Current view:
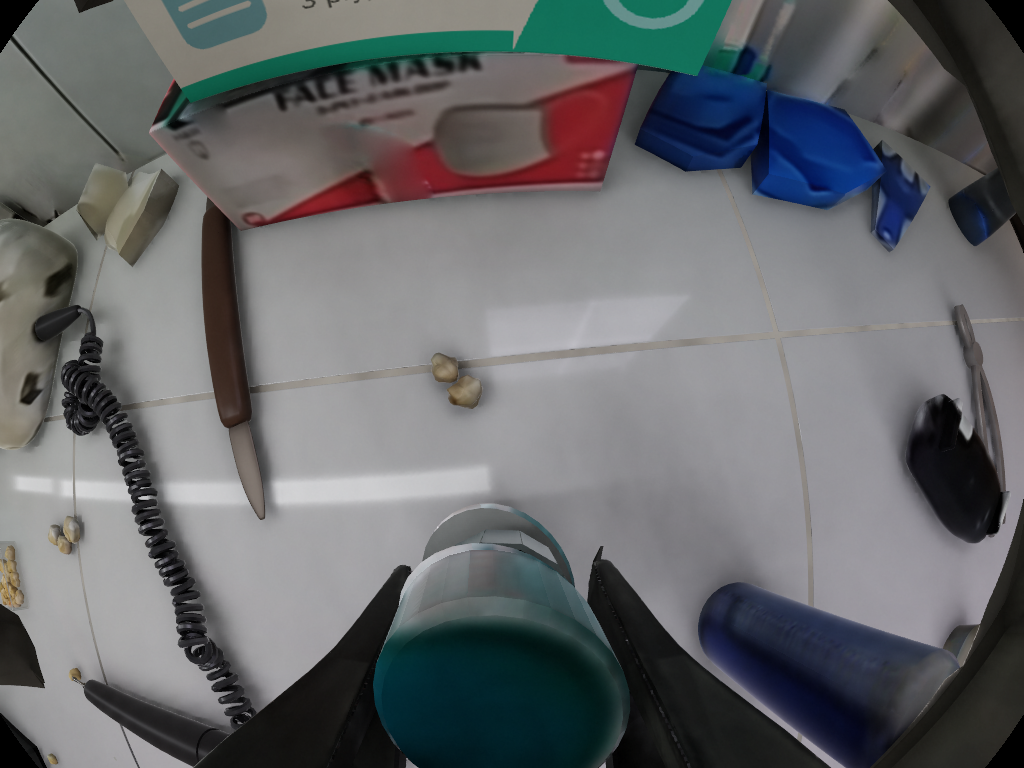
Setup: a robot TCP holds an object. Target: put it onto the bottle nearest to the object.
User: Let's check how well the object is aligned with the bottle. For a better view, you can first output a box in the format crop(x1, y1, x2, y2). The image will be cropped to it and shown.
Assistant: crop(310, 428, 650, 768)
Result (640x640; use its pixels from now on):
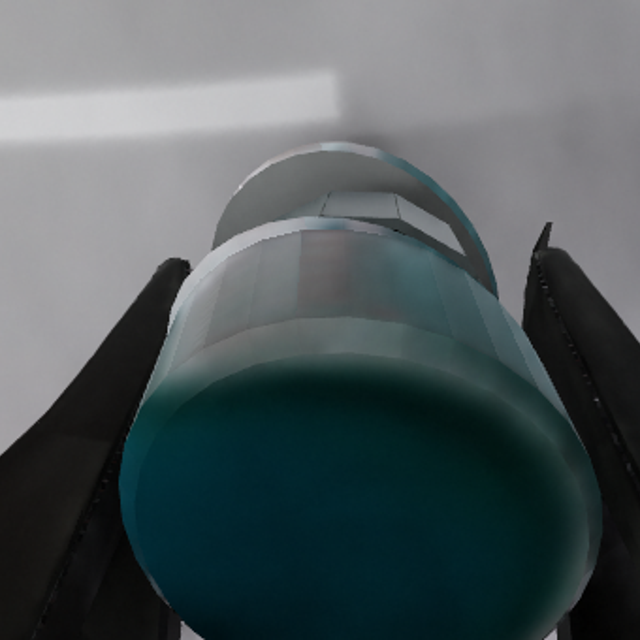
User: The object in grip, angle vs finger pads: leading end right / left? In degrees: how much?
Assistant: right, 2°
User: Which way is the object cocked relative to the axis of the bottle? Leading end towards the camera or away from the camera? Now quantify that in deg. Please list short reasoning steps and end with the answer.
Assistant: Leading end at [351, 410]
20 mm back along its center line: [340, 538]
If it were straight, that would be at [344, 506]
The difference has a component of 34.0 px away from the camera
At about 10.24 px/mm, that's 34.0 / 10.24 = 3.3 mm
Its rear end leans asin(3.3 / 20) = 9° that way, so its leading end points towards the camera
=> towards, 9°
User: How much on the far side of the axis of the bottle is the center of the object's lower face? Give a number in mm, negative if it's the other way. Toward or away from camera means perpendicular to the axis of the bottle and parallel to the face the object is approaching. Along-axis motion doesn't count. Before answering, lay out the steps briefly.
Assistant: Leading end at [351, 410], bottle at [355, 355]
Gap along the axis ≈ 4.2 mm
Pushed straight on, it lands at [352, 395]
Its miss has a component of 40.2 px away from the camera
Scale that way ≈ 8.61 px/mm
Offset = 40.2 / 8.61 = 4.7 mm
=> 4.7
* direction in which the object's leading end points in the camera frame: [0.01, 0.05, 1.00]
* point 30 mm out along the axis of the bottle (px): [346, 490]
